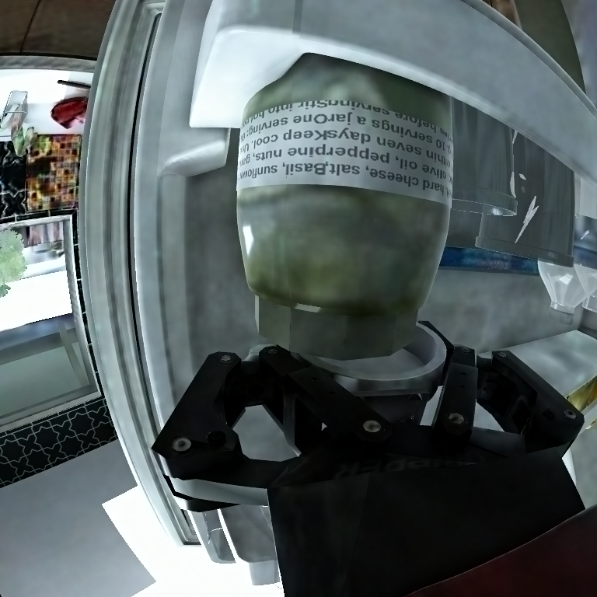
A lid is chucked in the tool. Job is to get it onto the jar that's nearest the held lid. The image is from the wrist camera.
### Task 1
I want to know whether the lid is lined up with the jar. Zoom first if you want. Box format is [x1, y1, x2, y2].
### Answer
[120, 110, 490, 480]
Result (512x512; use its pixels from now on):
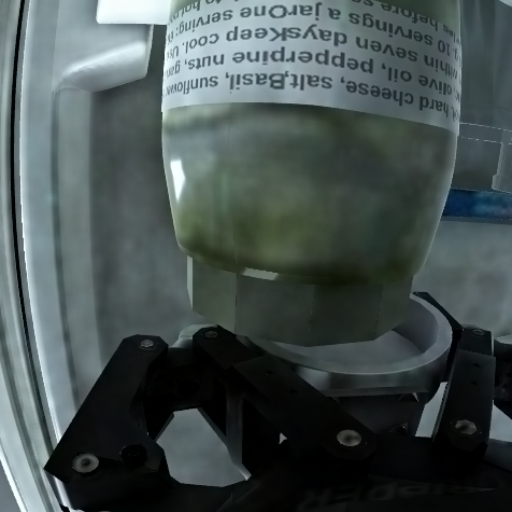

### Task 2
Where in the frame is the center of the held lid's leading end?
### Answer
[344, 312]

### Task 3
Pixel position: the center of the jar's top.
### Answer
[296, 295]

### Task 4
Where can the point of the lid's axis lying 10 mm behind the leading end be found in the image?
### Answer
[340, 338]

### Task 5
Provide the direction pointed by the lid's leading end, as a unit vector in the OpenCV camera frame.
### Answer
[0.03, -0.95, -0.30]

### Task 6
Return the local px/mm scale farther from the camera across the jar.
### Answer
1.2

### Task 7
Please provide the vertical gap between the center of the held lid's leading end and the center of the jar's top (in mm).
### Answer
7.8

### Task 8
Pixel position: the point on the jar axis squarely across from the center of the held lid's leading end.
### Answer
[294, 318]

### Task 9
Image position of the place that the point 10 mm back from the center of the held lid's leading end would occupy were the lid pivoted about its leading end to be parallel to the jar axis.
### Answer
[340, 339]

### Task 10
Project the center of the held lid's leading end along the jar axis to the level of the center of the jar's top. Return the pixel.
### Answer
[347, 290]

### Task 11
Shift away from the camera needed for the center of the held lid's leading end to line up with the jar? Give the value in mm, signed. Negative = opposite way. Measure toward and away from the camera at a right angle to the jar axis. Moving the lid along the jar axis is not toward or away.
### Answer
-9.3

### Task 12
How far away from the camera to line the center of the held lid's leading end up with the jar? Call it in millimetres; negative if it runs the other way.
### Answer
-9.3

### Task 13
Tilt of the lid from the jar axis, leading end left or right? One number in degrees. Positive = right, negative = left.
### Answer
-1.2
